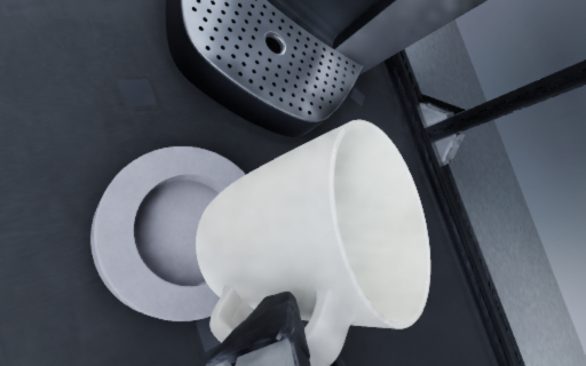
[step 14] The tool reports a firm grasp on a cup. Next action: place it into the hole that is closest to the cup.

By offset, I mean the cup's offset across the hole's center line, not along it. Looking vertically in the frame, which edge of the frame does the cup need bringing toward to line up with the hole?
The top edge
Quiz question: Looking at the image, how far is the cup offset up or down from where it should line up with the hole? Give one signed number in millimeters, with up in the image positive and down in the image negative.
-18.0 mm
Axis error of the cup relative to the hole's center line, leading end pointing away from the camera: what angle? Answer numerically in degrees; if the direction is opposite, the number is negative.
-15
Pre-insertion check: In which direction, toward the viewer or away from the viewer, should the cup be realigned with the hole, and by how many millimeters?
Toward the viewer, 8.1 mm
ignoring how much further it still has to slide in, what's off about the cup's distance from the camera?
it's too far
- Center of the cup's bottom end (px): (241, 246)
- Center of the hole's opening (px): (194, 228)
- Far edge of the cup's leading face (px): (276, 233)
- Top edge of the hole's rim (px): (179, 175)
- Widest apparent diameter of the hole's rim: 112 px
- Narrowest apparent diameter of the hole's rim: 110 px
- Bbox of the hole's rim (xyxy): [134, 174, 244, 286]
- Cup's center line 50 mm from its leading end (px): (314, 231)
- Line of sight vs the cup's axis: 42°
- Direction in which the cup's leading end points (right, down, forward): [-0.76, 0.25, 0.61]
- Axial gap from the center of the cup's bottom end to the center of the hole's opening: 0.0394 m
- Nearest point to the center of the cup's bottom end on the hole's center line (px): (219, 218)
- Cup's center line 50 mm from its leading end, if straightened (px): (293, 235)
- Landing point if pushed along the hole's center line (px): (214, 252)
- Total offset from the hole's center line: 0.0198 m
